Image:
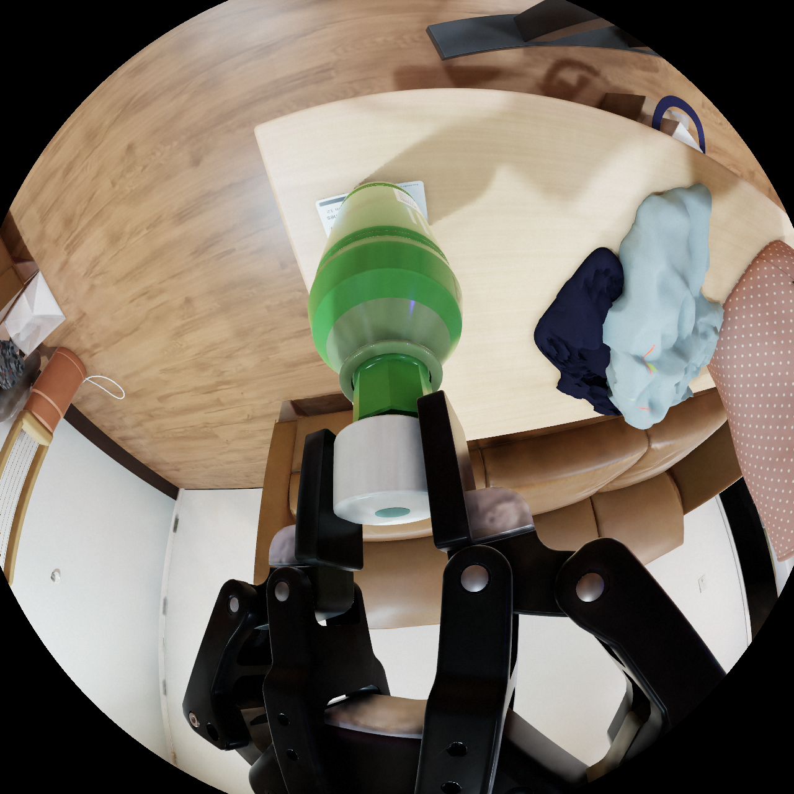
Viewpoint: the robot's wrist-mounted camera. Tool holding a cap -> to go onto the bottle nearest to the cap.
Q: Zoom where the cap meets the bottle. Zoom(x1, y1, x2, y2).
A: zoom(300, 370, 480, 550)
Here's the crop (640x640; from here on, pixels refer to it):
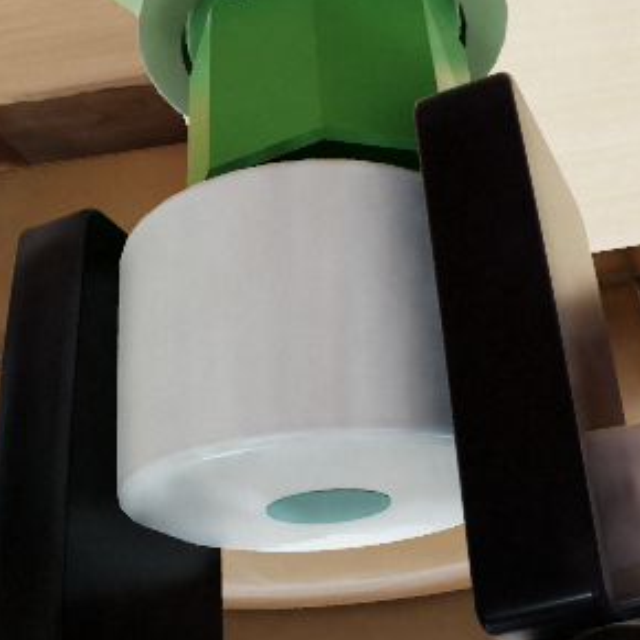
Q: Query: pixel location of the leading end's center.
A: (307, 259)
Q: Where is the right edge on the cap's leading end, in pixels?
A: (492, 242)
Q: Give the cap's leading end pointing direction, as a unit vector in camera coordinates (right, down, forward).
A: [-0.09, -0.79, 0.61]
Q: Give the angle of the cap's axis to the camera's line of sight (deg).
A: 61.2
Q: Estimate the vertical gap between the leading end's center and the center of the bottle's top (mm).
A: 2.2
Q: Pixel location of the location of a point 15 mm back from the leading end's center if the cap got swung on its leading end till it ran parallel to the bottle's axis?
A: (319, 433)
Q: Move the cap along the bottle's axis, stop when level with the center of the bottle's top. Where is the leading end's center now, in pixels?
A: (306, 236)
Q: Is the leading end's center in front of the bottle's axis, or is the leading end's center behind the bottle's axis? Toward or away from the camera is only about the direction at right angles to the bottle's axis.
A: Behind
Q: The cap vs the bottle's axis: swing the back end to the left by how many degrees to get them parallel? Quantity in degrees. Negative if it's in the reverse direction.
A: 0.8
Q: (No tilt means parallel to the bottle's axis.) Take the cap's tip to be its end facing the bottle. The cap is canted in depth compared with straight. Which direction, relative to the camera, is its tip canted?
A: Toward the camera
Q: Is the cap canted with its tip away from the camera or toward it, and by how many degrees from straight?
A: Tip toward the camera, 1.7°
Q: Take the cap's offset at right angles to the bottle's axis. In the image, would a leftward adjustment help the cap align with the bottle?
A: No
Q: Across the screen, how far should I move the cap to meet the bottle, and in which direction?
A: 2.7 mm to the right
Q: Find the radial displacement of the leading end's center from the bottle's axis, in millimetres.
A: 3.4
